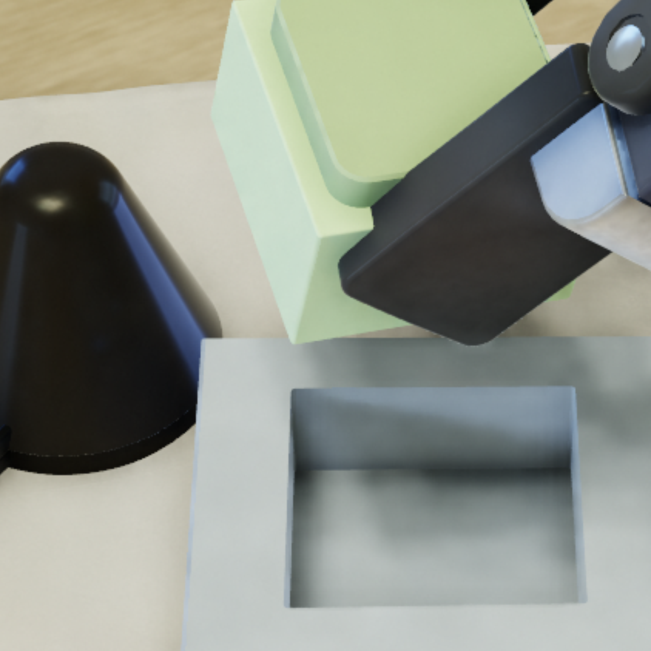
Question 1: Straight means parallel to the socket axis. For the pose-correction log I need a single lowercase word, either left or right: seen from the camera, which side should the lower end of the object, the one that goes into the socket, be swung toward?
right
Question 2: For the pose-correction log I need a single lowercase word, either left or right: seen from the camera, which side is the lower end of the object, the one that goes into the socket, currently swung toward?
left
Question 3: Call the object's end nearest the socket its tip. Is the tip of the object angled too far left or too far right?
Too far left
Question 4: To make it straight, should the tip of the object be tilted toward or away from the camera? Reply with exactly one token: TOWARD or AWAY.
TOWARD
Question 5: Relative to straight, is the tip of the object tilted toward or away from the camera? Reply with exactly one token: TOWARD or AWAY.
AWAY
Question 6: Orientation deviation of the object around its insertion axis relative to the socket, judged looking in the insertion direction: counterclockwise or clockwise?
counterclockwise
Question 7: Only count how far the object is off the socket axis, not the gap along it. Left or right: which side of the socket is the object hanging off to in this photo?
left
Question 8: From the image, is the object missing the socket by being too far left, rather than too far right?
Yes
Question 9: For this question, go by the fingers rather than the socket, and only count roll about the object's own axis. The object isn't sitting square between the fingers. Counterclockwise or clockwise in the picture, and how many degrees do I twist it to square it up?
Clockwise, 9°
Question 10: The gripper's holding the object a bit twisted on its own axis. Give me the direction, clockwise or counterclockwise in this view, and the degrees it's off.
Counterclockwise, 9°
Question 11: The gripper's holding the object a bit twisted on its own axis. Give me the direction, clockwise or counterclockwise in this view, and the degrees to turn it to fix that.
Clockwise, 9°
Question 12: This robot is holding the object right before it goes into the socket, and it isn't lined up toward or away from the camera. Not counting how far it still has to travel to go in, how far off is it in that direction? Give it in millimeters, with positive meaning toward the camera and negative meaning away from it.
-13.5 mm
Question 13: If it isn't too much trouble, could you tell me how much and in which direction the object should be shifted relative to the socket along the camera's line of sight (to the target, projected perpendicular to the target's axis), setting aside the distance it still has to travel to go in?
13.5 mm toward the camera
